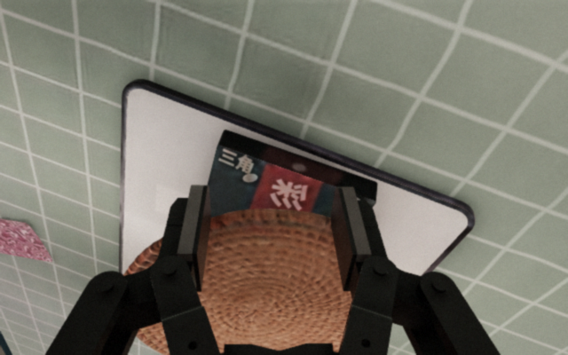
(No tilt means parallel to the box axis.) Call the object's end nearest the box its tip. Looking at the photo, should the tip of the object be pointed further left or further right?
It should be pointed further right.
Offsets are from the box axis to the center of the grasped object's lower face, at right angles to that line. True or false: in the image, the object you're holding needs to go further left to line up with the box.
True
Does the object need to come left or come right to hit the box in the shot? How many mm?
Left, 11.4 mm
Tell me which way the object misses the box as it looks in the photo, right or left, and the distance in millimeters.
Right, 11.4 millimeters
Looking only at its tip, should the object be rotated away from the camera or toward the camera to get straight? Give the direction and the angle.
Toward the camera, 4.2°
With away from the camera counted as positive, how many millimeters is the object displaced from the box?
-13.9 mm
